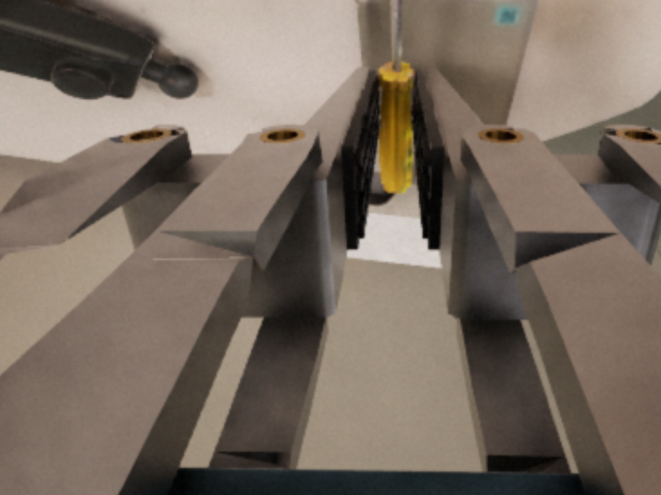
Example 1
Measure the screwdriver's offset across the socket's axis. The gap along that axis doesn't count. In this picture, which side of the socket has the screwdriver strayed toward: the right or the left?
It has strayed toward the right.

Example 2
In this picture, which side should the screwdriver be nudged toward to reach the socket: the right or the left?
It should be nudged toward the left.

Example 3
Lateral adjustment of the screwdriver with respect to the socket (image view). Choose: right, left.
Left

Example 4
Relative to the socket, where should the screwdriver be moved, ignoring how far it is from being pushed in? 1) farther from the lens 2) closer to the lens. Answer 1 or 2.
1

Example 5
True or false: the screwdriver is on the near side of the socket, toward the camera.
True
